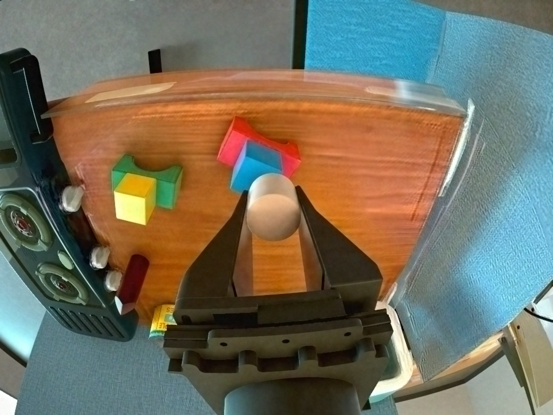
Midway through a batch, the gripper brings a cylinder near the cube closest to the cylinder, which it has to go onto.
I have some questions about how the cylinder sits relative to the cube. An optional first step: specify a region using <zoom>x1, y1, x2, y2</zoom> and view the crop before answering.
<zoom>200, 110, 360, 270</zoom>
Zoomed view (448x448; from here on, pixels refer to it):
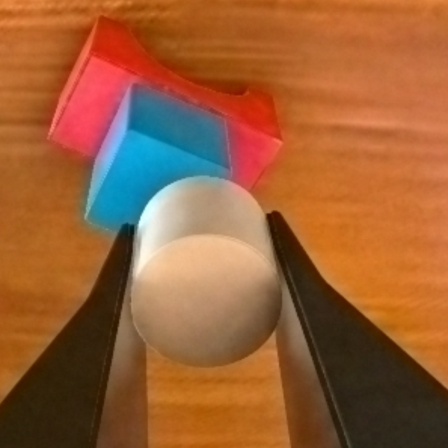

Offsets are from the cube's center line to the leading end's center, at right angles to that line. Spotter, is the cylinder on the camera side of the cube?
Yes

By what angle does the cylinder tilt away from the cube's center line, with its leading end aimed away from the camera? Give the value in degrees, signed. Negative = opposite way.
+10

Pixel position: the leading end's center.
(202, 236)

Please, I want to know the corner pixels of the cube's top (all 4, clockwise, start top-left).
(127, 127), (235, 171), (184, 258), (83, 221)

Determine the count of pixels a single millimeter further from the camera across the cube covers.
3.4

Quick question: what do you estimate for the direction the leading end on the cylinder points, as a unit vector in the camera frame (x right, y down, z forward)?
[-0.04, -0.46, 0.89]

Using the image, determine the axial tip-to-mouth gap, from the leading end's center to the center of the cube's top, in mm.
27.5 mm

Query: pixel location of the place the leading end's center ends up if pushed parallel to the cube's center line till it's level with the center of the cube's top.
(200, 172)

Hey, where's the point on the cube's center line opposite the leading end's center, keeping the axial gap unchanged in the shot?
(154, 262)

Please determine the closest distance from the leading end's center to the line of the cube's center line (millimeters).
12.8 mm
